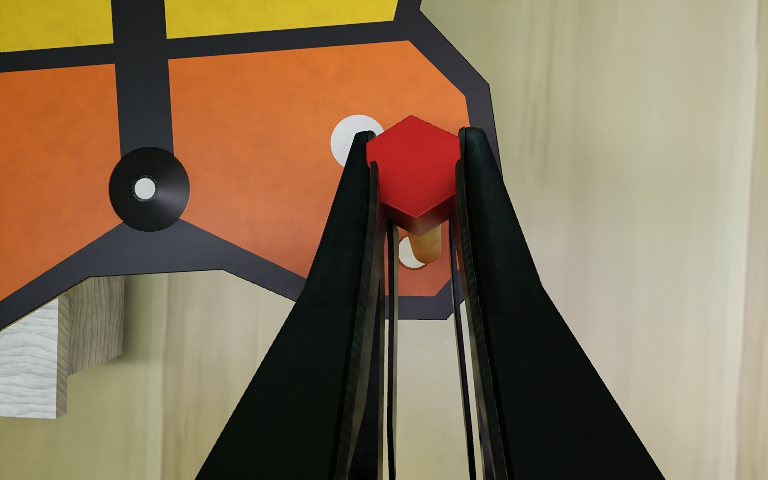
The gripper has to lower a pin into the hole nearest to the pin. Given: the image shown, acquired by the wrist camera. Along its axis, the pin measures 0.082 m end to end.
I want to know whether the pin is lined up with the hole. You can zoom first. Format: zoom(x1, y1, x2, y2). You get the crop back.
zoom(390, 190, 490, 290)
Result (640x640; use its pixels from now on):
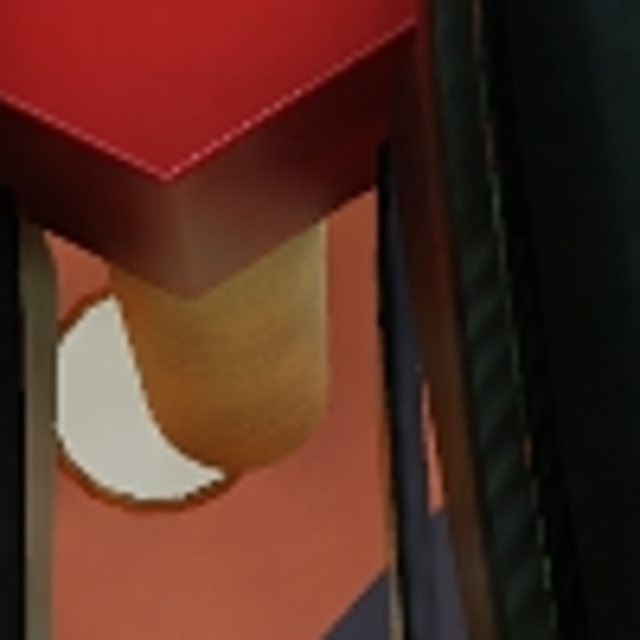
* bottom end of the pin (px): [237, 387]
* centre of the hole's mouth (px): [153, 395]
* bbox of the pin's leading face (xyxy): [146, 297, 328, 477]
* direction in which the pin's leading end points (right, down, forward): [0.09, 0.18, 0.98]
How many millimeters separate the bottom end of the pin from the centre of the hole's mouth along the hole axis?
Can't tell exactly when looking along the axis: probably 0 to 8 mm. A side view would settle it.
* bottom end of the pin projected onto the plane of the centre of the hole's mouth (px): [237, 384]
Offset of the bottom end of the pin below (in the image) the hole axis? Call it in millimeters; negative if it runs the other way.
0
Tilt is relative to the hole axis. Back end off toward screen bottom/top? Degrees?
Toward screen top, 11.1°
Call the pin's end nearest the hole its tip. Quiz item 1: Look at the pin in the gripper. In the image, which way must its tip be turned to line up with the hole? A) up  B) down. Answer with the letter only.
A
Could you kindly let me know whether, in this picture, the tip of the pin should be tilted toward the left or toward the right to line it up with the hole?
The tip should be tilted toward the left.
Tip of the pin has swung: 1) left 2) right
2
